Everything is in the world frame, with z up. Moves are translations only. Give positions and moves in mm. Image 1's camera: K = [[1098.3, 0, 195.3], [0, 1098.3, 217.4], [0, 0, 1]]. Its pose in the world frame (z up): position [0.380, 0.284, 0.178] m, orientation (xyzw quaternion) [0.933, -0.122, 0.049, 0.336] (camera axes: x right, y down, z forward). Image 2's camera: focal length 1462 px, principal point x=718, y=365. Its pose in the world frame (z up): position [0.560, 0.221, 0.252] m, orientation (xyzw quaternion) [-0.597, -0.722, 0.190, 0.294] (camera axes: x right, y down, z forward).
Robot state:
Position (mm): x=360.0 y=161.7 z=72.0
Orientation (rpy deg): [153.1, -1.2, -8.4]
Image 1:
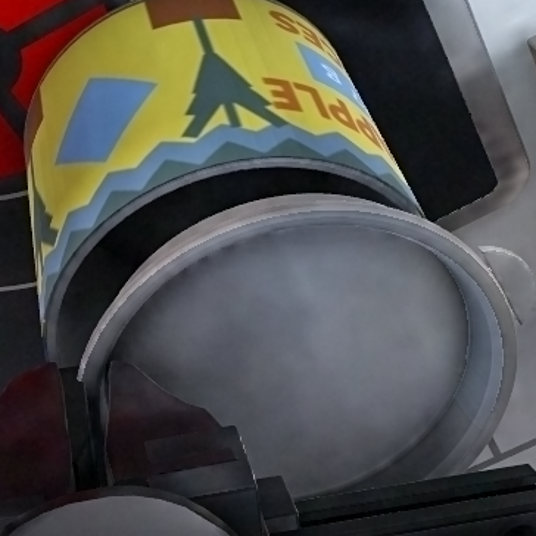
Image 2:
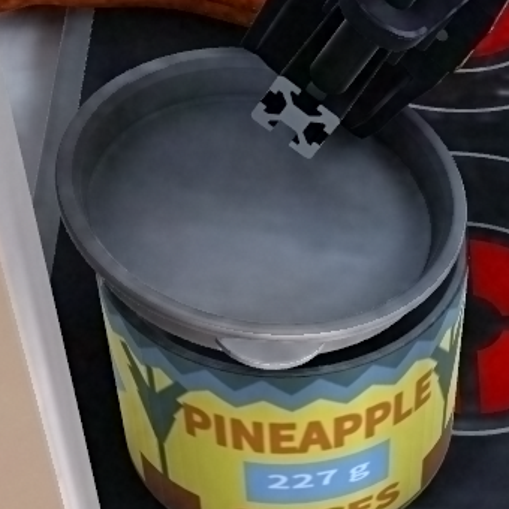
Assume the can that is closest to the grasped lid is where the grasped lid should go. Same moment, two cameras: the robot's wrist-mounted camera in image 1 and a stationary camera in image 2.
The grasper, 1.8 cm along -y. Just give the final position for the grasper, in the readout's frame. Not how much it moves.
x=360.0 y=143.7 z=72.0

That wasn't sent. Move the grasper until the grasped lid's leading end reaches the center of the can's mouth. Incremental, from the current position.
x=-4.1 y=2.2 z=-7.2
